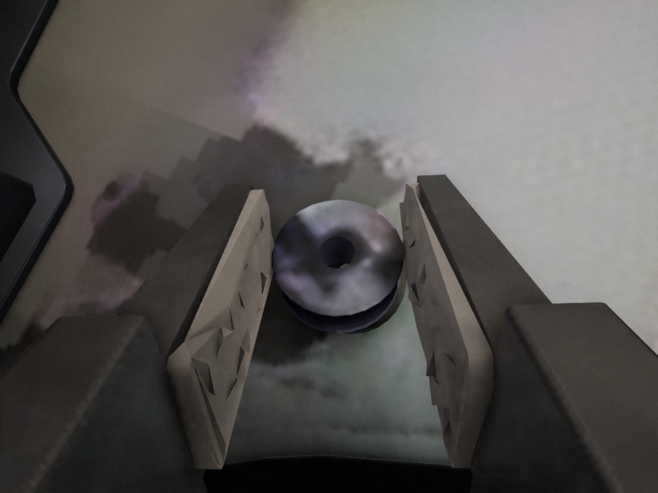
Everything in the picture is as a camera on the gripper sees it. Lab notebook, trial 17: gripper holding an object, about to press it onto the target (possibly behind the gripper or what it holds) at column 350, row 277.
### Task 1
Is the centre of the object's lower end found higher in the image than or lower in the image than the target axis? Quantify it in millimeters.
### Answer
Lower, 0.5 mm
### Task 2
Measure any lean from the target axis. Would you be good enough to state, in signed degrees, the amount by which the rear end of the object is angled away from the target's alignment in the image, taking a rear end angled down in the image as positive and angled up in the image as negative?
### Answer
-18°
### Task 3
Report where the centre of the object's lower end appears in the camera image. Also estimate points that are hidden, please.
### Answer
(339, 276)
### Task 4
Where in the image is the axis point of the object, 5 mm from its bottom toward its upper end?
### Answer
(338, 263)
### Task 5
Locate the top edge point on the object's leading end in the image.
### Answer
(339, 225)
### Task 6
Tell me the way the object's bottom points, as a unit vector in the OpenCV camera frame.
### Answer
[0.06, 0.50, 0.86]
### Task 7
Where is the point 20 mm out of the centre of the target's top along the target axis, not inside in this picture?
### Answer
(350, 260)
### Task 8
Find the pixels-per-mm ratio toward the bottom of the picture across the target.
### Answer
5.0
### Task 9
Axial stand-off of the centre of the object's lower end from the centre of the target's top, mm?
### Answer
Unclear from nearly end-on: roughly 1 to 12 mm. A look from the side would settle it.
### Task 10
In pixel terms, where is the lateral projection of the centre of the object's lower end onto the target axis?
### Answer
(350, 273)
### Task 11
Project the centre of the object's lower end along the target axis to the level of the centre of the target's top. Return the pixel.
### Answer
(340, 280)
